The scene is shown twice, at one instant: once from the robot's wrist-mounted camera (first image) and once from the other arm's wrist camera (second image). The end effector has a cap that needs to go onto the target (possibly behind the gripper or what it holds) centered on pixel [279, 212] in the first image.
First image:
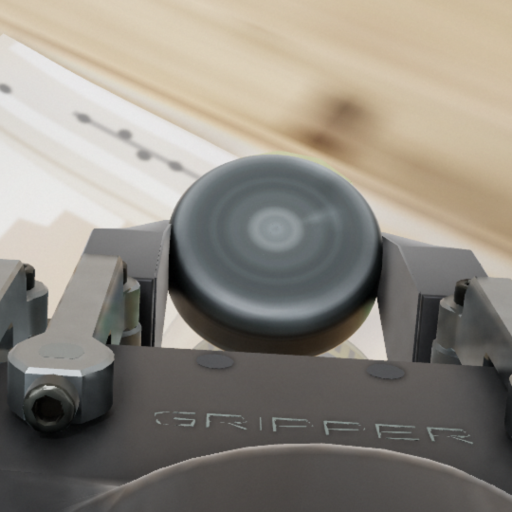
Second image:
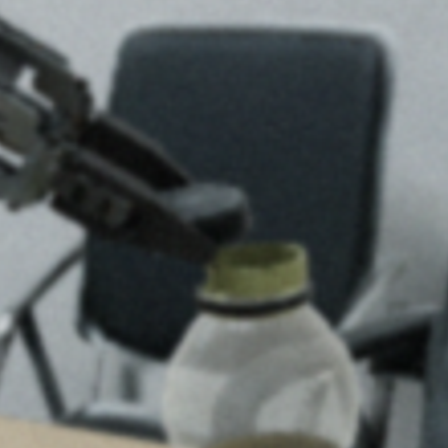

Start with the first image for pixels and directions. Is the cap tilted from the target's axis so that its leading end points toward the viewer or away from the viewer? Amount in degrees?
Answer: away, 2.8°
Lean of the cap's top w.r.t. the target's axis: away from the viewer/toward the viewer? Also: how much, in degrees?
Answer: toward, 2.8°
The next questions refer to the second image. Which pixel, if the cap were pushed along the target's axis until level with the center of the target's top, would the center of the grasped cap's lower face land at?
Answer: (195, 259)
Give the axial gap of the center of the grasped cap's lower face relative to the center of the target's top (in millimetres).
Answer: 8.9 mm
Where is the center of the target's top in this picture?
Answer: (256, 256)
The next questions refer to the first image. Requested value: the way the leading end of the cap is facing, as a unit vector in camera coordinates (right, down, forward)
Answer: [0.00, 0.63, 0.78]
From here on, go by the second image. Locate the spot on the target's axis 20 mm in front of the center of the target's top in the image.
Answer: (253, 202)
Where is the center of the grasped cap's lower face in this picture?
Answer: (193, 235)
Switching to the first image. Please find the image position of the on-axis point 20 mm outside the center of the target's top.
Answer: (280, 147)
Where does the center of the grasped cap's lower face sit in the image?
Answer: (271, 270)
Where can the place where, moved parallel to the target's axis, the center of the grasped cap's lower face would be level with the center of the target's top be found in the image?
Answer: (271, 297)
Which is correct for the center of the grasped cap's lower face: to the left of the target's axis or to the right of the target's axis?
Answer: left
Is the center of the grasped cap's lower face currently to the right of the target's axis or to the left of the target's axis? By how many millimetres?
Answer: left, 1.5 mm
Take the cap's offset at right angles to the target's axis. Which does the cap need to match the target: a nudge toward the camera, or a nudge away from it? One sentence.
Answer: It needs a nudge away from the camera.
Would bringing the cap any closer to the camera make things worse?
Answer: Yes
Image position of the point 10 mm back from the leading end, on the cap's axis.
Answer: (274, 239)
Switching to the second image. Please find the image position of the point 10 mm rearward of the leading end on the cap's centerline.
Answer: (190, 208)
